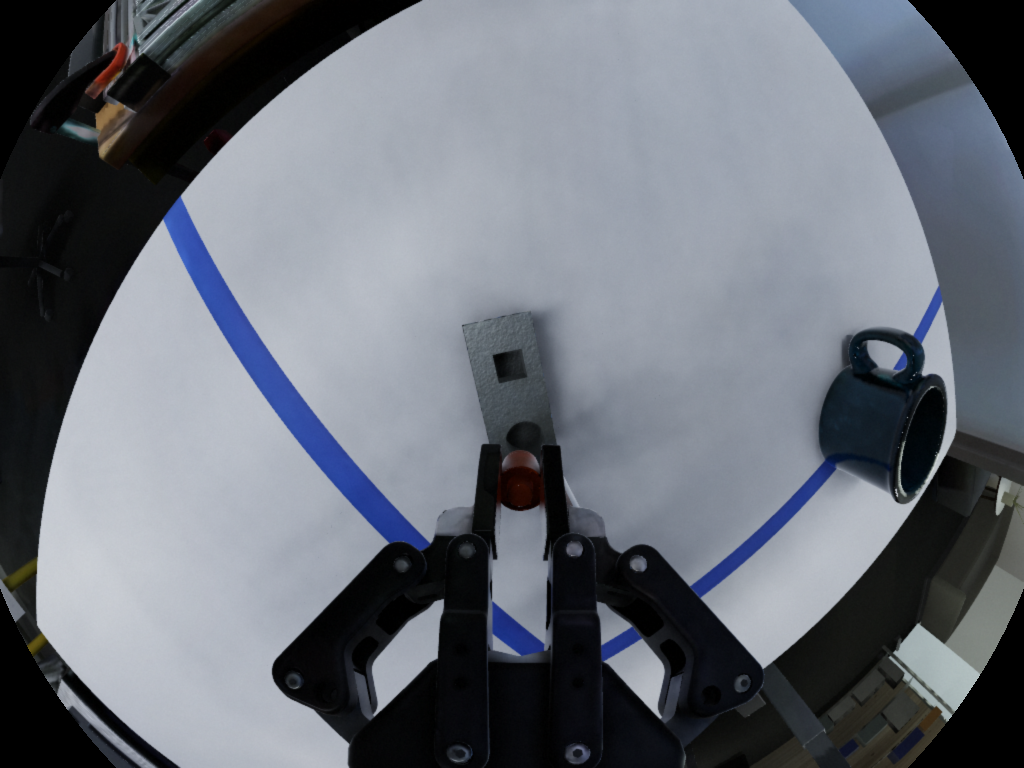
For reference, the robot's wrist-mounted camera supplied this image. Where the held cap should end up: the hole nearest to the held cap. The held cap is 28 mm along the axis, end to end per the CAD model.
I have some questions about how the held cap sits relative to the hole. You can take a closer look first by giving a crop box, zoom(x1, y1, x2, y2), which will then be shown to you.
zoom(410, 380, 550, 520)
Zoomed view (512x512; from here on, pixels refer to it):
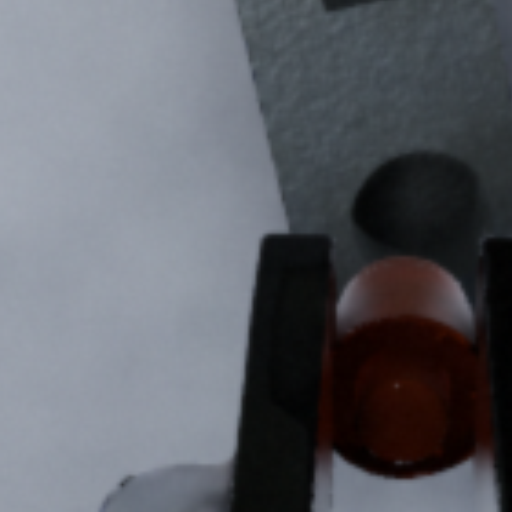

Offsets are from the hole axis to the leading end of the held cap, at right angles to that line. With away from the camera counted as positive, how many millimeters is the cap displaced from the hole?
-4 mm

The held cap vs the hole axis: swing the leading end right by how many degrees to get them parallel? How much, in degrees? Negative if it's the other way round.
-5

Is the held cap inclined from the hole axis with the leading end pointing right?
yes

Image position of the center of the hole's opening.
(424, 221)

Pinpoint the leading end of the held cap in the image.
(403, 316)

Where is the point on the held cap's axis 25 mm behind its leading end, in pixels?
(402, 409)

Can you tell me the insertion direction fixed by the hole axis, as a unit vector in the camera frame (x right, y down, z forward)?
[-0.07, -0.17, 0.98]

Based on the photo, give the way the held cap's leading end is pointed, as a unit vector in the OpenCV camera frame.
[0.02, -0.16, 0.99]

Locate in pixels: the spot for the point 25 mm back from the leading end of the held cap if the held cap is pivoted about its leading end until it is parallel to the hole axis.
(427, 411)

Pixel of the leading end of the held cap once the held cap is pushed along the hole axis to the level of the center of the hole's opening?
(375, 205)
